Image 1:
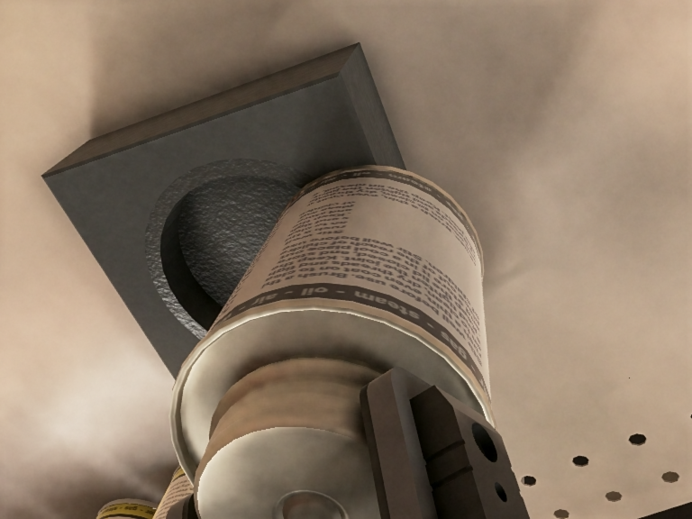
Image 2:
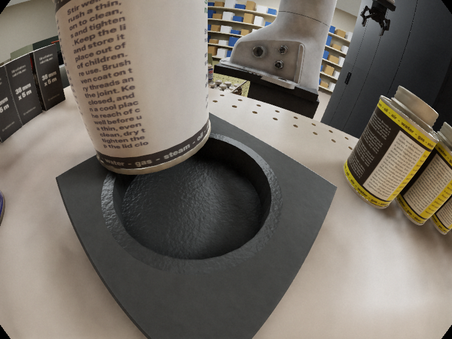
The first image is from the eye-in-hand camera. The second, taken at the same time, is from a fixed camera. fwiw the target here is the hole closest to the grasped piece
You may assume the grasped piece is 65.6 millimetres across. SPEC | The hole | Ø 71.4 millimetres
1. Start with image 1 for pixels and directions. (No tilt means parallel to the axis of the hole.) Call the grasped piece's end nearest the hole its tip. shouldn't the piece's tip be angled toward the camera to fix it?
yes
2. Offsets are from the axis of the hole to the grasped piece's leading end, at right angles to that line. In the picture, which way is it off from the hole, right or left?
right
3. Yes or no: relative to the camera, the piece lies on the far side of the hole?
No
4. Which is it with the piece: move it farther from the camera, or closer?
Move it farther from the camera, 22.6 mm.
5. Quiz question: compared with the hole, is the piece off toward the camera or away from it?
Toward it
